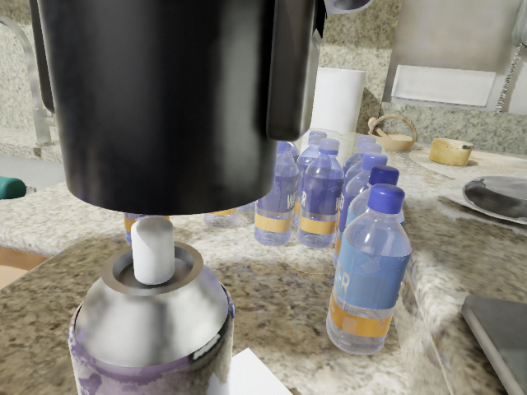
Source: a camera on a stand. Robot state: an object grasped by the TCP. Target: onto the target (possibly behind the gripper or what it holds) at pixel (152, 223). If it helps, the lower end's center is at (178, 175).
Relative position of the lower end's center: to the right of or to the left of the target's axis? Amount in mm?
7 mm right
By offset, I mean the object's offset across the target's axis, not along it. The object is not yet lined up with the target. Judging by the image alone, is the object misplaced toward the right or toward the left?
Toward the right
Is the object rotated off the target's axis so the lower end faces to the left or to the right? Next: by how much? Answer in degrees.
0°
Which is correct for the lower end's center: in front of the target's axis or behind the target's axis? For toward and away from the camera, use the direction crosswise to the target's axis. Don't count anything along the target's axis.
in front
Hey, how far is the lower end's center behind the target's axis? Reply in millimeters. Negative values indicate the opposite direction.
-6
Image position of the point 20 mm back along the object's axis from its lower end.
(177, 97)
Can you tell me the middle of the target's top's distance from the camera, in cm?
10.0 cm
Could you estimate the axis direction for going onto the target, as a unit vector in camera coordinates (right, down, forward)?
[-0.08, 0.93, 0.37]
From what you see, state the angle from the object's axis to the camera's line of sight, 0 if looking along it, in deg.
72
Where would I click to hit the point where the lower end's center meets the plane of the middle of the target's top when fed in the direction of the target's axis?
(179, 231)
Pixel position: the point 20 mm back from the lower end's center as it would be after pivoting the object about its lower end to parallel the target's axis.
(177, 97)
